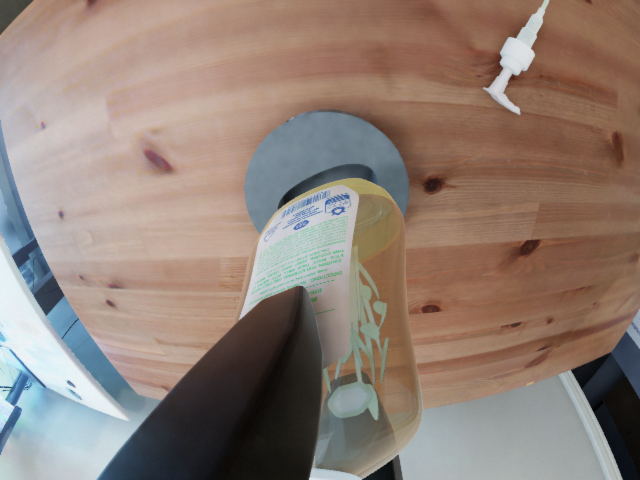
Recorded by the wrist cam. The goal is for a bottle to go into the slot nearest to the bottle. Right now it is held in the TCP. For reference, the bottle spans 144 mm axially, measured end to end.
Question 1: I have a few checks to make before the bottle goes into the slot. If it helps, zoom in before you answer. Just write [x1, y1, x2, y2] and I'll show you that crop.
[180, 50, 500, 370]
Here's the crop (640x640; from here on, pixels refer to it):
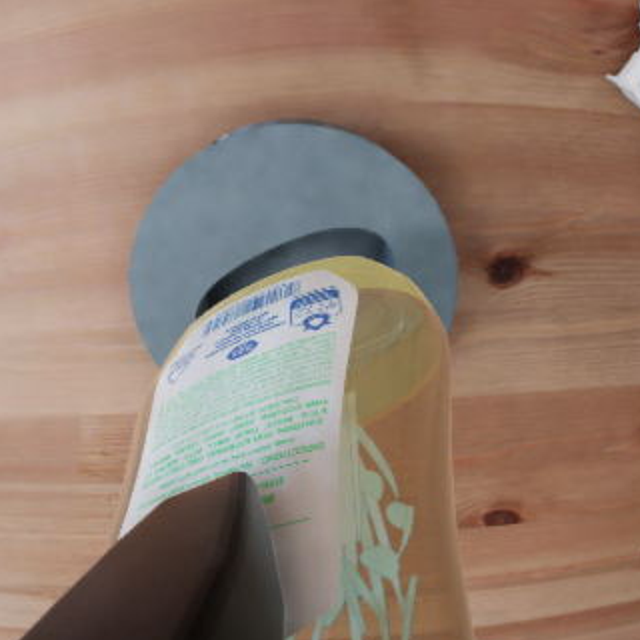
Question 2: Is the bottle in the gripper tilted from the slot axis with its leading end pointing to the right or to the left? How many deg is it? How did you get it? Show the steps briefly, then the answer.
Leading end at (289, 334)
50 mm back along its center line: (282, 441)
If it were straight, that would be at (285, 439)
The difference has a component of 2.7 px to the left
At about 5.0 px/mm, that's 2.7 / 5.0 = 0.5 mm
Its rear end leans asin(0.5 / 50) = 1° that way, so its leading end points to the right
Answer: Right, 1°
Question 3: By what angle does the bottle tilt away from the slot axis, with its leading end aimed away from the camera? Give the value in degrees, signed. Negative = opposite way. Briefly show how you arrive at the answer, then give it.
If it were straight, the bottle would be seen about 25° from end-on
It's seen about 25° from end-on
Its rear end leans 25 - 25 = 0°
Answer: 0
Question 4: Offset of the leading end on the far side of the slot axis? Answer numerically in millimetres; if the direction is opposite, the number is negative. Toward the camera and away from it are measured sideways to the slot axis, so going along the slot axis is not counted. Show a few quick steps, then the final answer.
Leading end at (289, 334), slot at (293, 294)
Gap along the axis ≈ 48.6 mm
Pushed straight in, it lands at (291, 277)
Its miss has a component of 17.4 px nearer to the camera
Scale that way ≈ 2.62 px/mm
Offset = 17.4 / 2.62 = 6.6 mm
Answer: -6.6
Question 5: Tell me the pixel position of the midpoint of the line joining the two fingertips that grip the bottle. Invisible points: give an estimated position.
(268, 612)
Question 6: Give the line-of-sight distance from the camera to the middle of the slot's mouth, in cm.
20.4 cm
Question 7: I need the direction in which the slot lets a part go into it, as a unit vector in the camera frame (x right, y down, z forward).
[0.03, -0.49, 0.87]
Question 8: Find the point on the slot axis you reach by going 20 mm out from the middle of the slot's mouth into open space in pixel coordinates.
(292, 316)
